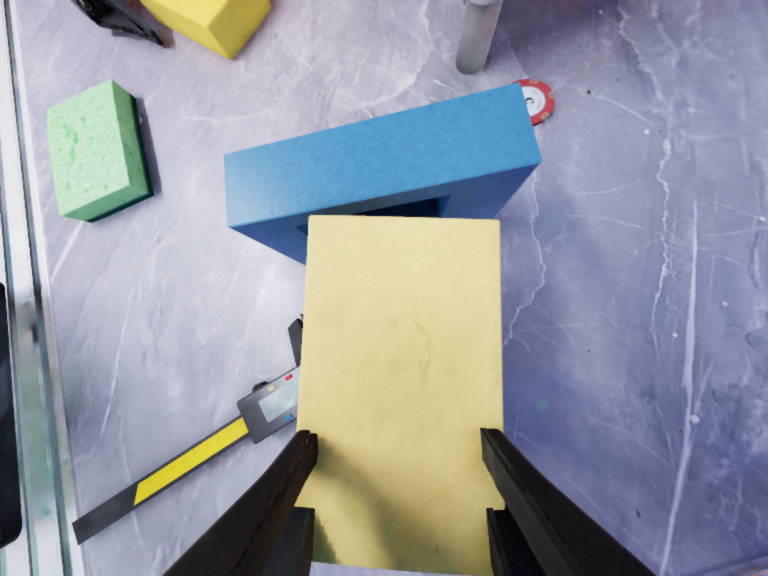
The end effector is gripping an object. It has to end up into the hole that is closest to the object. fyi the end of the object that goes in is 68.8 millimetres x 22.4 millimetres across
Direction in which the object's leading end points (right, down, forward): [0.03, -1.00, 0.09]
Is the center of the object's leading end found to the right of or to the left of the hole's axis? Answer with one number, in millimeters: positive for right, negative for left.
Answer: 12
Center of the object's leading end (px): (401, 225)
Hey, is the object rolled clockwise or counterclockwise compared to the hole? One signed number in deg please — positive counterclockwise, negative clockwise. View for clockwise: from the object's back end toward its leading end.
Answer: -5
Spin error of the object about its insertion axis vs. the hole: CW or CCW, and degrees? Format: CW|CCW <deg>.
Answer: CW 5
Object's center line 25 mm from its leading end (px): (400, 287)
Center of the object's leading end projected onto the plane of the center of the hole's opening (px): (397, 200)
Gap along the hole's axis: 11 mm
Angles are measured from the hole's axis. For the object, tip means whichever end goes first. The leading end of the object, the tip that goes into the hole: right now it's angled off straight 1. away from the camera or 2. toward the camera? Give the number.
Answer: 2
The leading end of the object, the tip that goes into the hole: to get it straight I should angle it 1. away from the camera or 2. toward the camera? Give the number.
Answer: 1
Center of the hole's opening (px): (374, 221)
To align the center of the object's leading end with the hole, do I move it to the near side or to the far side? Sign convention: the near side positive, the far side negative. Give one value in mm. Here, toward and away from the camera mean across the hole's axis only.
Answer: -15
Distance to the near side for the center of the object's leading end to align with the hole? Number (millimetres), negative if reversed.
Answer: -15
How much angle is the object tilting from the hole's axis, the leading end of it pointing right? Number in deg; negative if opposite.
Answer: 11
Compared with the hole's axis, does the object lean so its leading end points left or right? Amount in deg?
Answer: 11° right
